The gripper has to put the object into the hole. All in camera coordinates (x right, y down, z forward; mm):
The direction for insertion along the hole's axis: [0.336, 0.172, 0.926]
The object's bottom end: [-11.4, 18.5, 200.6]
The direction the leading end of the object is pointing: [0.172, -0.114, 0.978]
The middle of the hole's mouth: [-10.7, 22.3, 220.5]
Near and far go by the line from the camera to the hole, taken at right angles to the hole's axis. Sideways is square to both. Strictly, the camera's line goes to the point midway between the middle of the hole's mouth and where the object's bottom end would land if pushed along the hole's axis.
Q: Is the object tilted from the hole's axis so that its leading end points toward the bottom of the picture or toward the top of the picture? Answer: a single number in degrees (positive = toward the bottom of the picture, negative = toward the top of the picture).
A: -14
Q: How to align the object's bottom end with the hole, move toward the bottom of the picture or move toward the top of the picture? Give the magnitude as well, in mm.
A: 1.4 mm down
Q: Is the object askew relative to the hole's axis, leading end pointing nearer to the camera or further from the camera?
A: further
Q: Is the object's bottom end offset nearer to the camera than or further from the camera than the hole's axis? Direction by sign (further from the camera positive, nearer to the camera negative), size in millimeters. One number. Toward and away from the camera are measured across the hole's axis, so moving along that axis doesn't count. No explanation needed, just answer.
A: -5.9
